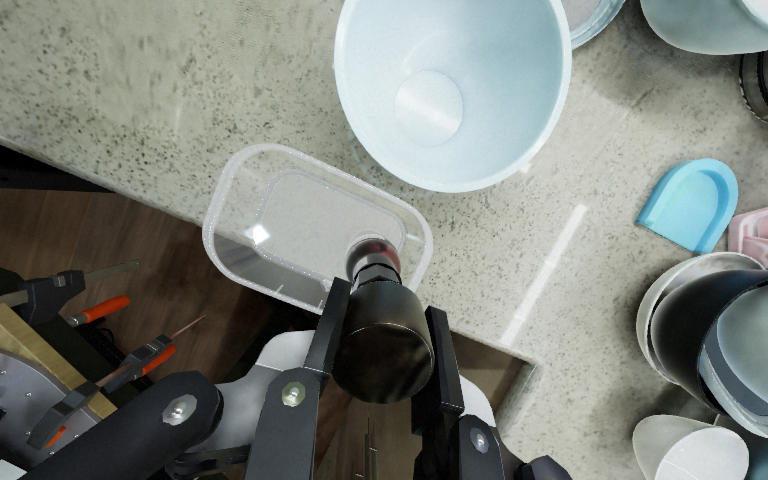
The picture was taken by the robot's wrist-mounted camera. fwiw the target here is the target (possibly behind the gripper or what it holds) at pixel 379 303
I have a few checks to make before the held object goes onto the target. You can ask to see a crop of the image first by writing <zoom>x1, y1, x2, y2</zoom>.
<zoom>290, 230, 470, 410</zoom>
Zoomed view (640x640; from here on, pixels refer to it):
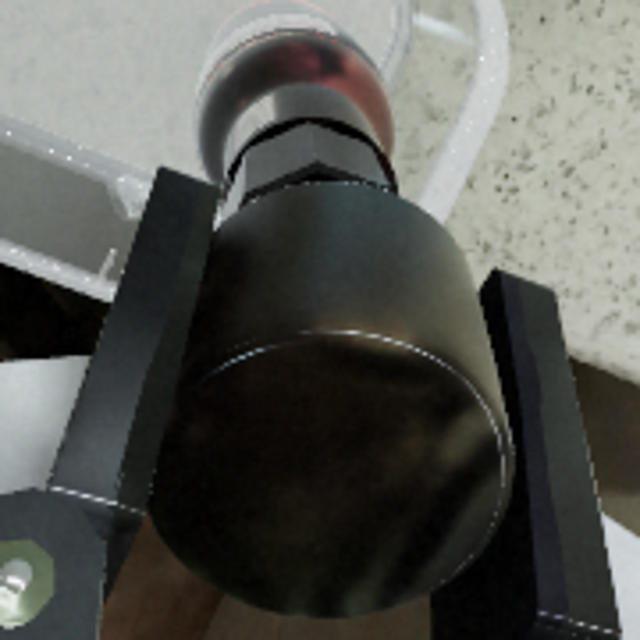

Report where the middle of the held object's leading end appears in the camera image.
(330, 308)

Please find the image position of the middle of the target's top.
(318, 260)

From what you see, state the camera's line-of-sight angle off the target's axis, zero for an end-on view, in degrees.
24°

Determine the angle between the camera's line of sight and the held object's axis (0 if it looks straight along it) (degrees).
37°

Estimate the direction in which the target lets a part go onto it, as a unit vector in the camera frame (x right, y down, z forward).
[-0.08, -0.15, 0.99]

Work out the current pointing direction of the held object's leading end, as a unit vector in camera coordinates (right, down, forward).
[0.00, -0.33, 0.95]

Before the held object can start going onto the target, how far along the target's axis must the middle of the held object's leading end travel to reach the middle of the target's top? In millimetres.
21 mm

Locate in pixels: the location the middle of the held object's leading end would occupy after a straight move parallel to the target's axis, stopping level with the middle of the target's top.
(318, 239)

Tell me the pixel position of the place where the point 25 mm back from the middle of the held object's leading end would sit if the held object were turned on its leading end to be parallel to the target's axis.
(352, 442)

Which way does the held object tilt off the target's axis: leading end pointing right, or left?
right

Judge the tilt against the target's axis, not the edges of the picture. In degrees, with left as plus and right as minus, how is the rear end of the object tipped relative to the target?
+6°

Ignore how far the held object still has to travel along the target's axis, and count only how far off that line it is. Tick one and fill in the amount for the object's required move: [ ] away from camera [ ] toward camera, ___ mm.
Away from camera, 3 mm

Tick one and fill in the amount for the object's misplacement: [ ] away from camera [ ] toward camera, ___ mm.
Toward camera, 3 mm

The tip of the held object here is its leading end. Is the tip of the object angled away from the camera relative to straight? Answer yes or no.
no

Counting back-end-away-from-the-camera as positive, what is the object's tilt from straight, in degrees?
10 degrees

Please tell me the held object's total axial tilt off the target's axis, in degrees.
12°
